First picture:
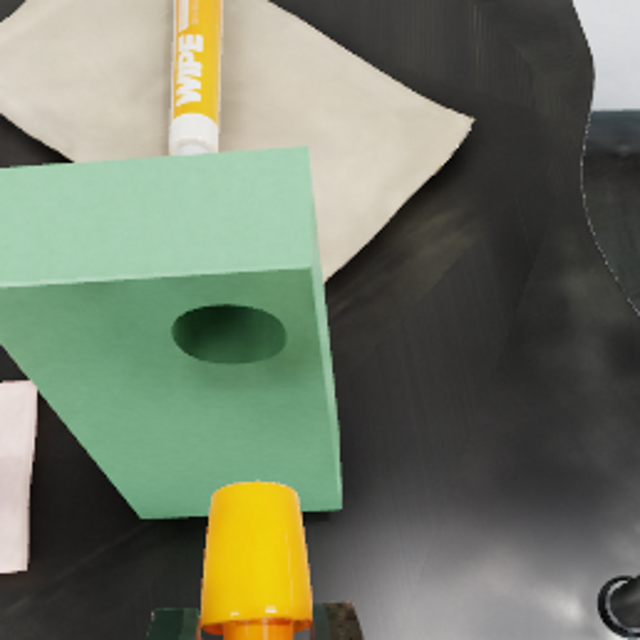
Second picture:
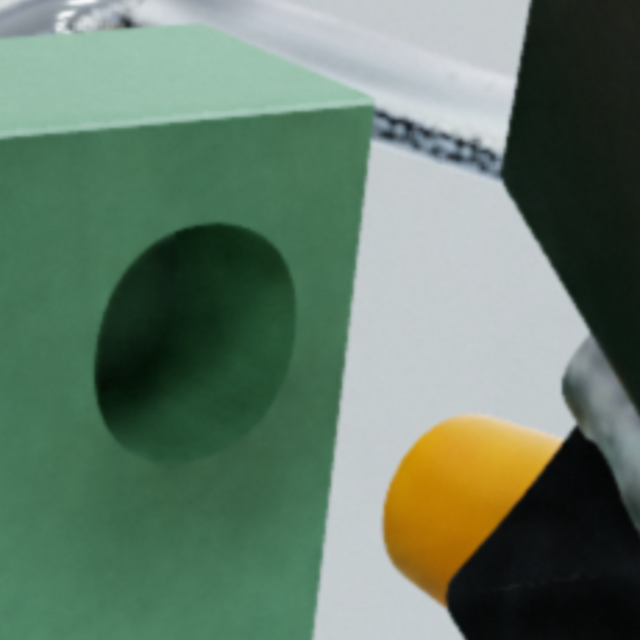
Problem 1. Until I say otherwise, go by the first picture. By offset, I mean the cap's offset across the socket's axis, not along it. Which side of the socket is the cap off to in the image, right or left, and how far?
Right, 4.6 mm
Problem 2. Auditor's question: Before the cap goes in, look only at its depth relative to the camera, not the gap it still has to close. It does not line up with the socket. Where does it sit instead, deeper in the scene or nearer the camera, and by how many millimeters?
Deeper in the scene, 3.9 mm
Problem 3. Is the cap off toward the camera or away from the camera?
away from the camera
